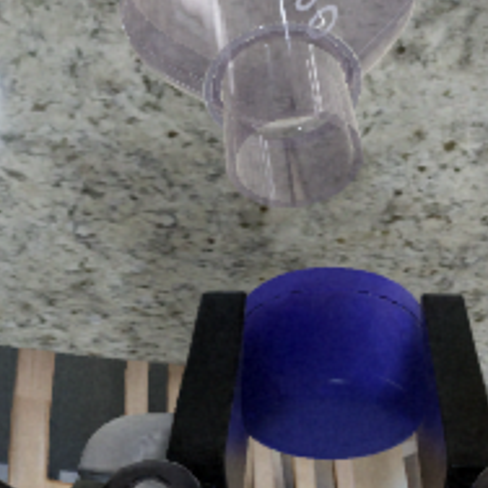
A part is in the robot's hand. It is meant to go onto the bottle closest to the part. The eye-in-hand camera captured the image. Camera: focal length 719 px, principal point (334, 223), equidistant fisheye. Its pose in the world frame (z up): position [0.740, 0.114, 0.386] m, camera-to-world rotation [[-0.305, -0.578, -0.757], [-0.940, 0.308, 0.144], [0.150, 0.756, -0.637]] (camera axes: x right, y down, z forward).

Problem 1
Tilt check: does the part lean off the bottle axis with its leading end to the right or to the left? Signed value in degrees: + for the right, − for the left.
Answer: 9
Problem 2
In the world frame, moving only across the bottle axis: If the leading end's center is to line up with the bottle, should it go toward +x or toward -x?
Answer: +x
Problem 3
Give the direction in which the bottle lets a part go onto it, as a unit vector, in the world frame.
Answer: [0.00, 0.00, -1.00]
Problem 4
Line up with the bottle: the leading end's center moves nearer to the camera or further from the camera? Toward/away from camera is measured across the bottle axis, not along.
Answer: Nearer
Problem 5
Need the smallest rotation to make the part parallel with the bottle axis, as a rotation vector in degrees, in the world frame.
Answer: [8, -3, 0]
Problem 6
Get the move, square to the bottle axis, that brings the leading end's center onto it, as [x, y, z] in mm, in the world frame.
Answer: [7.7, -0.3, 0.0]
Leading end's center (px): (330, 320)
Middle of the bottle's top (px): (295, 161)
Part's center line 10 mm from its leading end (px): (330, 374)
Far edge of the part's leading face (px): (337, 364)
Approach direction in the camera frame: [-0.15, -0.76, 0.64]
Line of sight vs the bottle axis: 45°
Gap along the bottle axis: 29.9 mm
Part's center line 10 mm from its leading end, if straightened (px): (340, 373)
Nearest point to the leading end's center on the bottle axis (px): (317, 296)
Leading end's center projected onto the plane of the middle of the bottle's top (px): (307, 187)
